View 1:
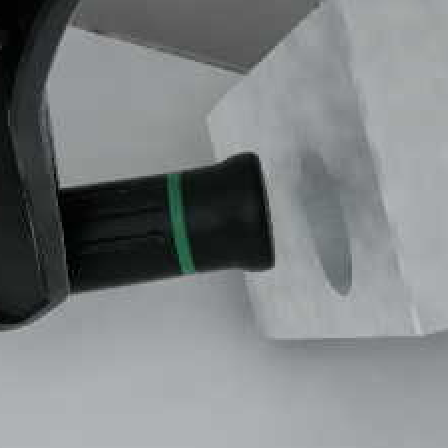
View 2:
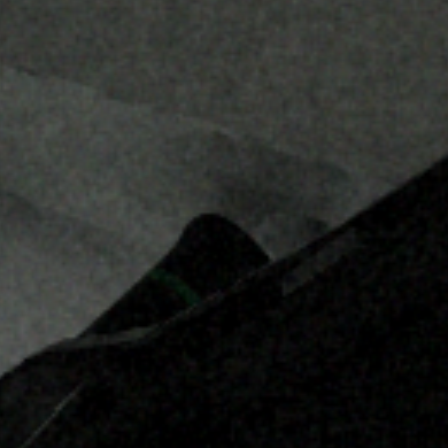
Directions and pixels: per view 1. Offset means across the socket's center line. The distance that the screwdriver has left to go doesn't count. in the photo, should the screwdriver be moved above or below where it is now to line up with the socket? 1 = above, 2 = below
2
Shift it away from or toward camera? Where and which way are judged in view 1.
Toward
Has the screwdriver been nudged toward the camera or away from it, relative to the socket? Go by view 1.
Away from it
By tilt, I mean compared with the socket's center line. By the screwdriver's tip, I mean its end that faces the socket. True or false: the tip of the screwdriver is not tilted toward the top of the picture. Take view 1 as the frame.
True
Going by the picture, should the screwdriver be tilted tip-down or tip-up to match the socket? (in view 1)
tip-up
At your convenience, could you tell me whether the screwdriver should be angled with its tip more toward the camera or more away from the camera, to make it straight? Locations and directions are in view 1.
Away
